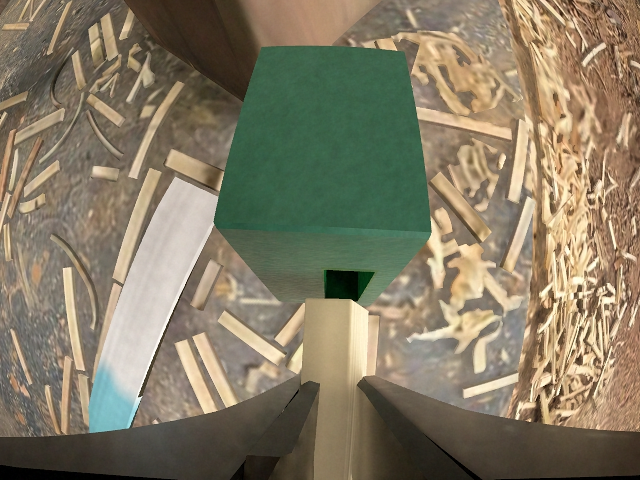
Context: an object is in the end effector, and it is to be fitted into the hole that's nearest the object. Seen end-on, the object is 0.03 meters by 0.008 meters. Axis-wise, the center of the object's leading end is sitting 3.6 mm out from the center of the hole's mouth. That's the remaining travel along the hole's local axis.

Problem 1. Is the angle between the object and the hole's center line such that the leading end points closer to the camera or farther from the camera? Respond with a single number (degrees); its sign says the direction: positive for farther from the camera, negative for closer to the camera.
-4

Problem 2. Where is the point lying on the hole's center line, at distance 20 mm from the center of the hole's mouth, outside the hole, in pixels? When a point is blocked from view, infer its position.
(339, 382)

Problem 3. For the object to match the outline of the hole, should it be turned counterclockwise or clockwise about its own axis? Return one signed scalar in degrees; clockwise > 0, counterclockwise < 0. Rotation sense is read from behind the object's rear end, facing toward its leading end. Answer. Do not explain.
+13

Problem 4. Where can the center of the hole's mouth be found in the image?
(344, 289)

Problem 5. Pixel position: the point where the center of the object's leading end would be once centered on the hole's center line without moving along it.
(343, 305)

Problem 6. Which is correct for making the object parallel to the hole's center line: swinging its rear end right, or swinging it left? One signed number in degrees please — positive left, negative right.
+1

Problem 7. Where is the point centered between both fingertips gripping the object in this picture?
(335, 371)

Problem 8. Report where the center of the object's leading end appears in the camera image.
(343, 305)

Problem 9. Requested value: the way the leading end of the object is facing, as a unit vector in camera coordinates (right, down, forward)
[0.05, -0.96, 0.28]

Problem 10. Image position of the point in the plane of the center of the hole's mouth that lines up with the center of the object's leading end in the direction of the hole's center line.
(344, 289)

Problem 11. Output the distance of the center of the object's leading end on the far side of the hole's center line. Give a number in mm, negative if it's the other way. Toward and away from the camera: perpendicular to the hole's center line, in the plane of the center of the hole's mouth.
0

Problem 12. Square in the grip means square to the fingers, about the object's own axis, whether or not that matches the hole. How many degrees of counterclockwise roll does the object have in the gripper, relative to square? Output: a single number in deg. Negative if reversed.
+13
